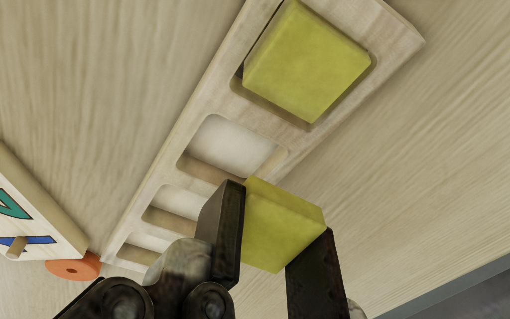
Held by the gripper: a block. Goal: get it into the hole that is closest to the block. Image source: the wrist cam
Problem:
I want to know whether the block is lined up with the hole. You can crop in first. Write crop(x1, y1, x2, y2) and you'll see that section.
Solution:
crop(170, 0, 450, 280)
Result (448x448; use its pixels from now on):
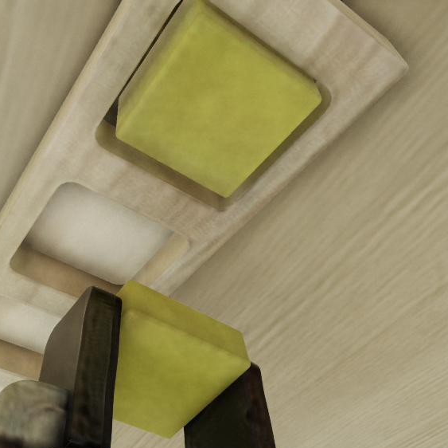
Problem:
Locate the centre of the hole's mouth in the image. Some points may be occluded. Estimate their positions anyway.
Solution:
(96, 255)
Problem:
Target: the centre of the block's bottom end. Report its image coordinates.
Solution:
(149, 347)
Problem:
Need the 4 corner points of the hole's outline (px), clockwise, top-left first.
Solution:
(64, 176), (195, 242), (121, 316), (3, 268)
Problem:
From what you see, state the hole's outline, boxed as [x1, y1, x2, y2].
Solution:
[3, 176, 195, 316]
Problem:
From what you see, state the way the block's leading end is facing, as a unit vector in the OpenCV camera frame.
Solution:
[-0.03, -0.59, 0.81]
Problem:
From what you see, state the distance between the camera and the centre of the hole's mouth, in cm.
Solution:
14.3 cm
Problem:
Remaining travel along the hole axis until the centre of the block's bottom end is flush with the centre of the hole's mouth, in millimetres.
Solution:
30.5 mm
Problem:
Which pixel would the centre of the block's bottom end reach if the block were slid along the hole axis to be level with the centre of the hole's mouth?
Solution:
(150, 255)
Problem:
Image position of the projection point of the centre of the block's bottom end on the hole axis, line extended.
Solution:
(87, 347)
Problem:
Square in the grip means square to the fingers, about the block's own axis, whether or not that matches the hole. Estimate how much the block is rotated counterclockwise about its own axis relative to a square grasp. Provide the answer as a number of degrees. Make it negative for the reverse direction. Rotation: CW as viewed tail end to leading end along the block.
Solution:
0
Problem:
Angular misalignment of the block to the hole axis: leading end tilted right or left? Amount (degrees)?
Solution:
left, 3°
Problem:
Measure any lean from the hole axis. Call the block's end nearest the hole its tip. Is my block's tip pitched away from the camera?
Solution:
Yes.
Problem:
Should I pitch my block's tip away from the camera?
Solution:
No.
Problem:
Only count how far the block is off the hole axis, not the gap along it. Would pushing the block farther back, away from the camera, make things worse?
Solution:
No
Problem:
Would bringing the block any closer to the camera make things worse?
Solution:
Yes
